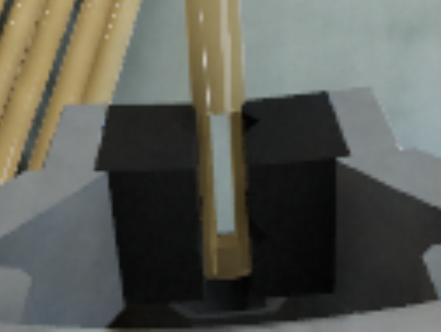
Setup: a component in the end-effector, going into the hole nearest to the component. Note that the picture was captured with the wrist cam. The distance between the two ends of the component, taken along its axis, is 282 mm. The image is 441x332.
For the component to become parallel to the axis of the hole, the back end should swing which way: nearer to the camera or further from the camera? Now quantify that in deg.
4° nearer
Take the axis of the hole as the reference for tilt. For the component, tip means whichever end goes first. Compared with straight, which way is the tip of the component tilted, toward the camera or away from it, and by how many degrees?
Toward the camera, 4°
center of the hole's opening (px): [224, 289]
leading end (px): [228, 272]
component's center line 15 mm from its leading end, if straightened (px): [233, 165]
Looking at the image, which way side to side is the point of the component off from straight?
Right
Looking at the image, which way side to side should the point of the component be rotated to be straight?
Left
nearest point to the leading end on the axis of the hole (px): [226, 263]
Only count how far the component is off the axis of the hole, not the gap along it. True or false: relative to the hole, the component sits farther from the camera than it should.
False
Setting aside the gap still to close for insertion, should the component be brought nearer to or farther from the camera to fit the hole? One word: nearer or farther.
farther
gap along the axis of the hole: 4.1 mm
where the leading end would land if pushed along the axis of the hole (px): [226, 298]
